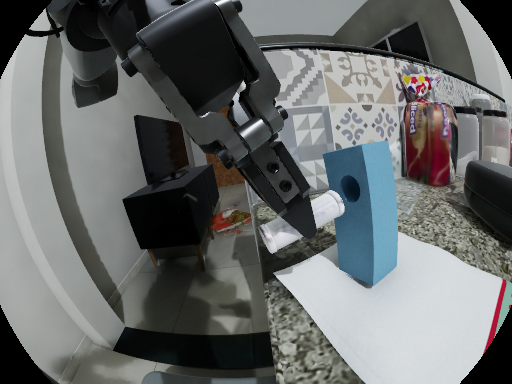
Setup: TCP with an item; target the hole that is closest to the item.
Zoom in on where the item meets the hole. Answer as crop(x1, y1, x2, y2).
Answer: crop(240, 150, 390, 300)
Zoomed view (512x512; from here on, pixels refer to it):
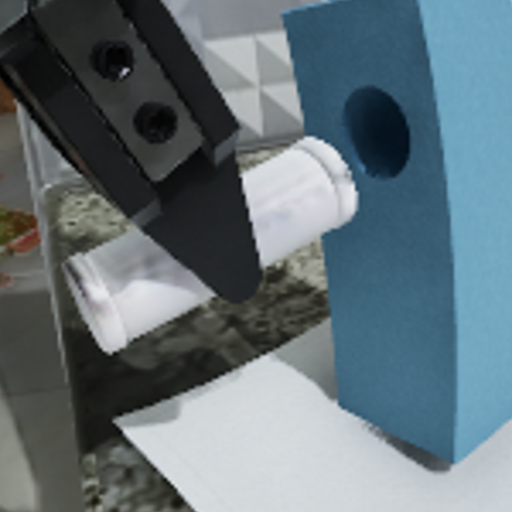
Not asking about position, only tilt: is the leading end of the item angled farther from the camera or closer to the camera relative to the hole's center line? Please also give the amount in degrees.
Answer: 10° closer
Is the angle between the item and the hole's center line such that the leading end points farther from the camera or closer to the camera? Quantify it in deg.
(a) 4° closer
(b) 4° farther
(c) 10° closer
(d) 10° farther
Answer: c
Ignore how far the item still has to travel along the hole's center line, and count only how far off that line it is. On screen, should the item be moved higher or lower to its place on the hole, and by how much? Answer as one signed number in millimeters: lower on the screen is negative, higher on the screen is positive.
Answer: +5 mm
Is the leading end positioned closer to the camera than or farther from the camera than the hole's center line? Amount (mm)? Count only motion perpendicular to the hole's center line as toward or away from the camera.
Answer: 4 mm farther
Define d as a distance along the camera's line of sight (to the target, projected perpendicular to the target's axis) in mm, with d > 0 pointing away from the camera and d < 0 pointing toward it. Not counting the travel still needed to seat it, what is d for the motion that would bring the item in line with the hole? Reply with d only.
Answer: -4
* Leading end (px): (327, 179)
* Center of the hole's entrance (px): (374, 133)
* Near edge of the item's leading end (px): (351, 172)
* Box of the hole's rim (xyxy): [341, 86, 410, 180]
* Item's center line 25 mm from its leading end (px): (221, 237)
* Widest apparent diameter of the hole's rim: 97 px
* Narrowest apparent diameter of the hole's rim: 65 px
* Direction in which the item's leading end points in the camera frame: [0.90, -0.41, 0.16]
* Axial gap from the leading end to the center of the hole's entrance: 13 mm
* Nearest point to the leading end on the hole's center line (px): (329, 149)
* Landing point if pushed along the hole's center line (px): (371, 161)
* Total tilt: 13°
